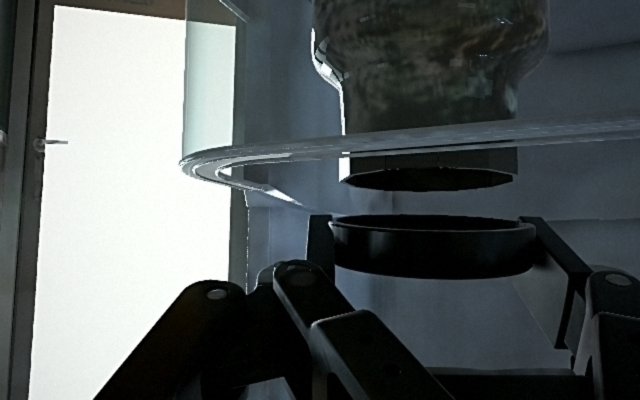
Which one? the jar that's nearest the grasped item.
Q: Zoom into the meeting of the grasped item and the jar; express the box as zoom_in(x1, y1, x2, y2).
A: zoom_in(260, 0, 630, 370)
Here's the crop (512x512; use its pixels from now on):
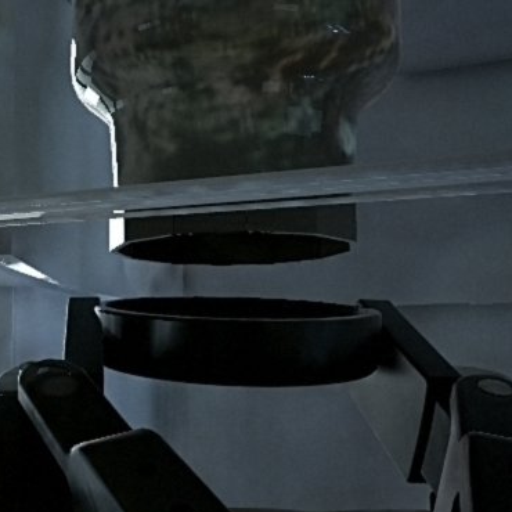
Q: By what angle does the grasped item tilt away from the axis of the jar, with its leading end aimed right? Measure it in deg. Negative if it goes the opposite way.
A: 1
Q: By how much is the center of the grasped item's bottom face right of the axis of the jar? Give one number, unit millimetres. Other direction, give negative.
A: 0
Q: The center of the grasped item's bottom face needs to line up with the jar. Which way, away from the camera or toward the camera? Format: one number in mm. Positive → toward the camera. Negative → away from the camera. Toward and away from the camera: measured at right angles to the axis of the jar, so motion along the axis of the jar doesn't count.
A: -3
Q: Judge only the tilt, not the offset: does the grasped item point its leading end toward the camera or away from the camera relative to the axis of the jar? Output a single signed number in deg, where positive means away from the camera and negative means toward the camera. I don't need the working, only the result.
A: -8
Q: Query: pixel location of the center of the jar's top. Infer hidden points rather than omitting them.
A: (231, 252)
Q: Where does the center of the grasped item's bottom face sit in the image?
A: (231, 306)
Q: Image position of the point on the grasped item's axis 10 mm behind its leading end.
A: (231, 353)
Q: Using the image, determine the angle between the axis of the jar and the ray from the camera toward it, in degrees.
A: 82
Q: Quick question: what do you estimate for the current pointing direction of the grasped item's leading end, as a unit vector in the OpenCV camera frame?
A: [0.01, -1.00, -0.05]
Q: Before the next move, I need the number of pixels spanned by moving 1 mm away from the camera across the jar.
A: 0.6
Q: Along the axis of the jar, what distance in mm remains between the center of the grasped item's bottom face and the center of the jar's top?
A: 12 mm
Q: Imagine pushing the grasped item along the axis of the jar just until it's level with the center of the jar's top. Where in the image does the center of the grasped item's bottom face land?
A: (231, 250)
